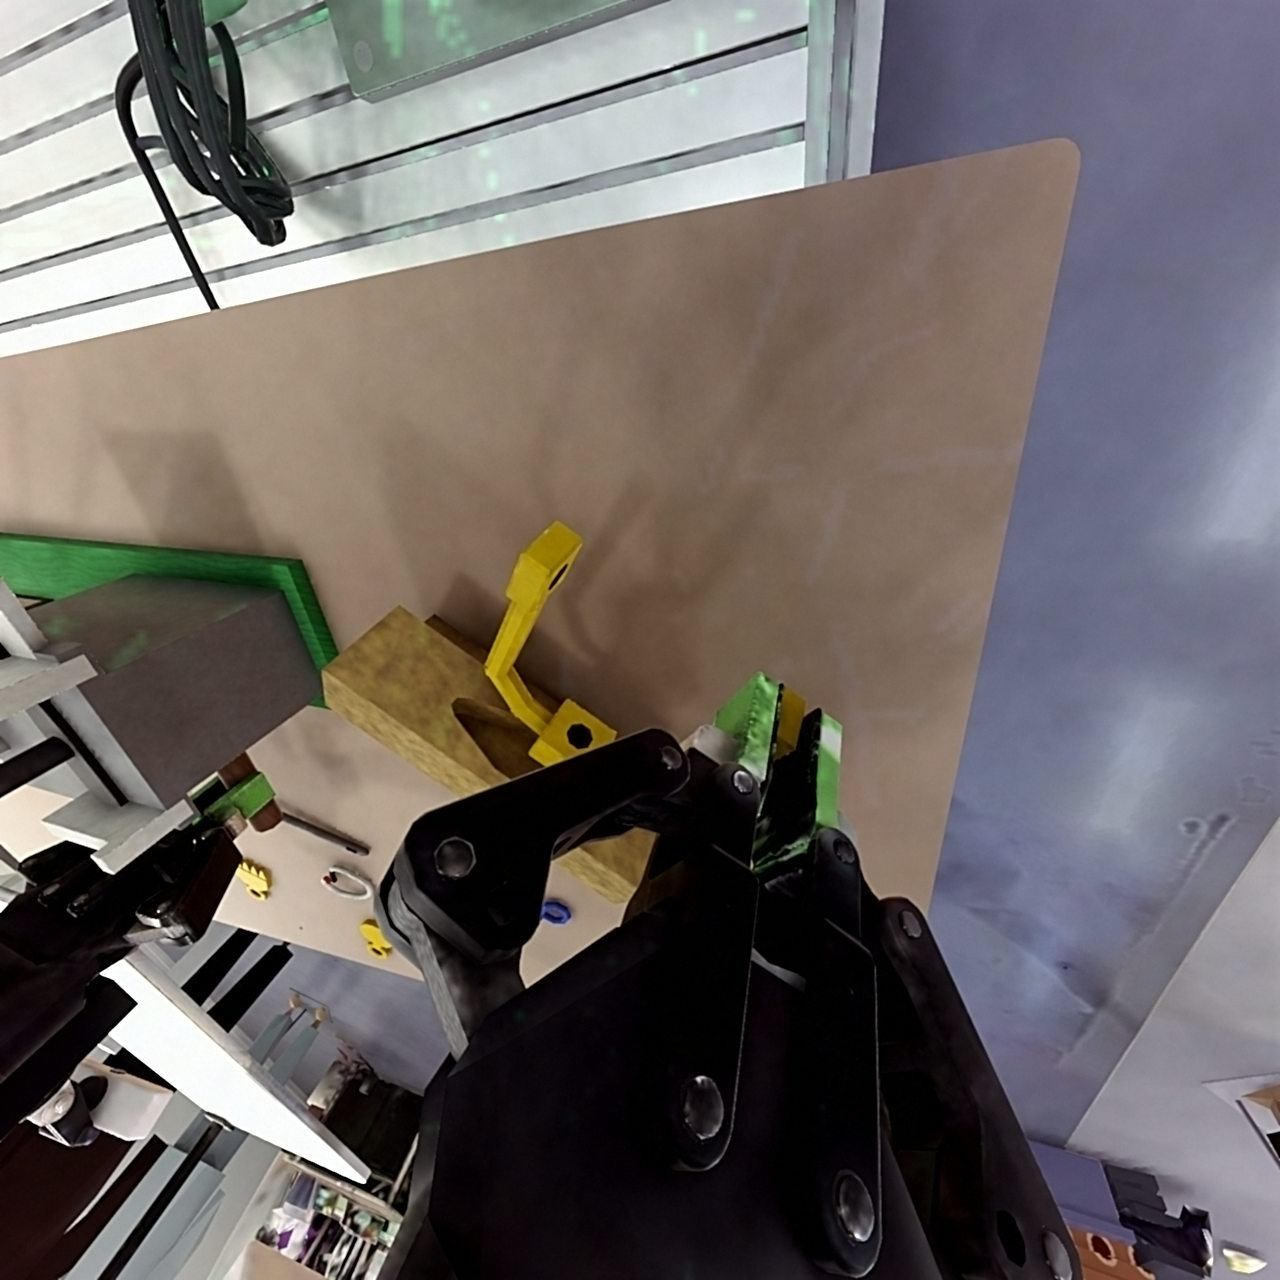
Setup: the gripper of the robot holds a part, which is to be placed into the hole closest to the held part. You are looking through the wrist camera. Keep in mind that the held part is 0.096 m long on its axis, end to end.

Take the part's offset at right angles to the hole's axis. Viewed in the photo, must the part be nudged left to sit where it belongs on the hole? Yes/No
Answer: Yes
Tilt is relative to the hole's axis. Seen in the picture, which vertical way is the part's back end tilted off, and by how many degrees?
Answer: Up, 3°
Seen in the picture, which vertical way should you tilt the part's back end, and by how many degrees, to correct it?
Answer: Down, 3°
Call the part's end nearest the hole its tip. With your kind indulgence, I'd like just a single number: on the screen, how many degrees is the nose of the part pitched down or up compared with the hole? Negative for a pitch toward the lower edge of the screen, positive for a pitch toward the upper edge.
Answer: -3°
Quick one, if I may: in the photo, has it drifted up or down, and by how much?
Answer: Up, 5.1 mm
